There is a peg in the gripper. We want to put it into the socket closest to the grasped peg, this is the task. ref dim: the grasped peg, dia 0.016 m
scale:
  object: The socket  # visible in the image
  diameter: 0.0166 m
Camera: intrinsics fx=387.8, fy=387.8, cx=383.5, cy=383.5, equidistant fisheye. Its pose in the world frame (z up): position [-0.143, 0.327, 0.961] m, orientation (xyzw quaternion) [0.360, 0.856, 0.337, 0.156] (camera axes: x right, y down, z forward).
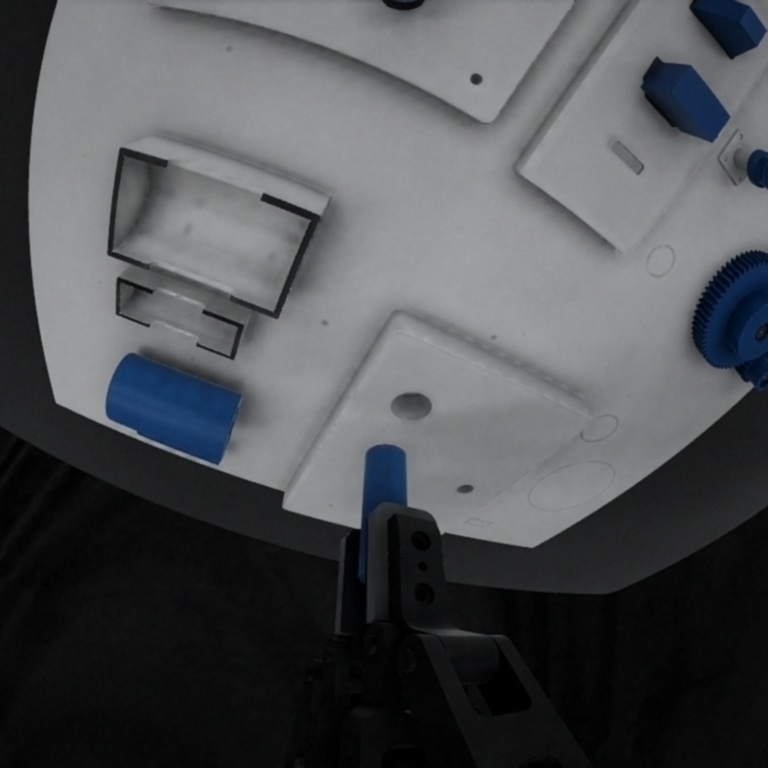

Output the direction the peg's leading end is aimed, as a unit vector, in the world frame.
[0.01, 0.00, -1.00]
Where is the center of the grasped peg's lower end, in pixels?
[385, 455]
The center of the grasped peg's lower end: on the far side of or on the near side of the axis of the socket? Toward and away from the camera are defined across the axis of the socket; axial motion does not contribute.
far side
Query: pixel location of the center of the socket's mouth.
[411, 407]
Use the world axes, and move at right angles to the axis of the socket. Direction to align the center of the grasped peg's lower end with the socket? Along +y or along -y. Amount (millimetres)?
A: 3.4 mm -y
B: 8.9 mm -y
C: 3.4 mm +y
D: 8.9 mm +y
C
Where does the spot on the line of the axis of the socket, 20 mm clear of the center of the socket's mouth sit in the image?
[412, 446]
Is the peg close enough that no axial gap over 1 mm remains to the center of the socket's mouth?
no
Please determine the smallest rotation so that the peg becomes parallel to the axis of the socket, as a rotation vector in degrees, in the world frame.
[0, 1, 0]
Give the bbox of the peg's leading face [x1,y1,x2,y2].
[365, 443, 406, 467]
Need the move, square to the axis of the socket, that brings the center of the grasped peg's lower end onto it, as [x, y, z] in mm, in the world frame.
[-10.9, 3.4, 0.0]
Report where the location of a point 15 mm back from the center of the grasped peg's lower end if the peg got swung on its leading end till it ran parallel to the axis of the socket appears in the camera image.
[384, 489]
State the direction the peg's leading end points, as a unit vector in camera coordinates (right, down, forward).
[0.02, -0.68, 0.73]
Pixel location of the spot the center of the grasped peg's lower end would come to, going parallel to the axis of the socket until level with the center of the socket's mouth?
[386, 415]
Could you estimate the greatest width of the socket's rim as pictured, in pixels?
41 px
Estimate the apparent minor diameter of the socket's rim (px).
28 px
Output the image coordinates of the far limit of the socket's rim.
[410, 420]
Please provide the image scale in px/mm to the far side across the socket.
1.7
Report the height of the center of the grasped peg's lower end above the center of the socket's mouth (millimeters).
20.7 mm
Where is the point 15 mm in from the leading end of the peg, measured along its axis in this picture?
[385, 489]
